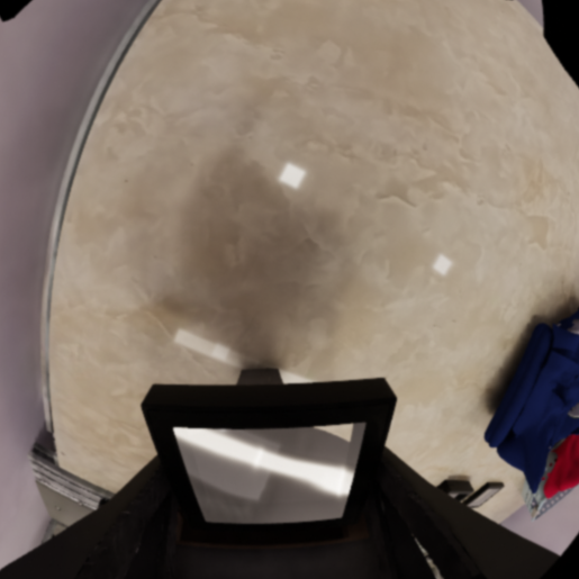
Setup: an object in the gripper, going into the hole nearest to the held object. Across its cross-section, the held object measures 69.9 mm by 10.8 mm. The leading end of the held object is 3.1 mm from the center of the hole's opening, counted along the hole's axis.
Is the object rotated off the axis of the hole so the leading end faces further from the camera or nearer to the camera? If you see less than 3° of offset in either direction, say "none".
Nearer
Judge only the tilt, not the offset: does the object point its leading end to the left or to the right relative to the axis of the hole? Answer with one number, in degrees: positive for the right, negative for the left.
-1
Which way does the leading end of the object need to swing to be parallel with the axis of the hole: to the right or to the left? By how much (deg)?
Right, 1°
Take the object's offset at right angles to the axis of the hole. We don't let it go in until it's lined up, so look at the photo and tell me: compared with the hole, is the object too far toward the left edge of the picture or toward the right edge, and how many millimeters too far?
Toward the right edge, 7 mm
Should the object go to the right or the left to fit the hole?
It should go to the left.
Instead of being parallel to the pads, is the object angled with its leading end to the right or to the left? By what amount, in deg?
0°
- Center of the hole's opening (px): (258, 528)
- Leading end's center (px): (274, 521)
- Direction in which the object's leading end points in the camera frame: [0.02, 0.94, 0.35]
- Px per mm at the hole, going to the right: 2.4
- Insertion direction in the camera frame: [0.02, 0.90, 0.43]
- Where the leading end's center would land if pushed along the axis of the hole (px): (274, 524)
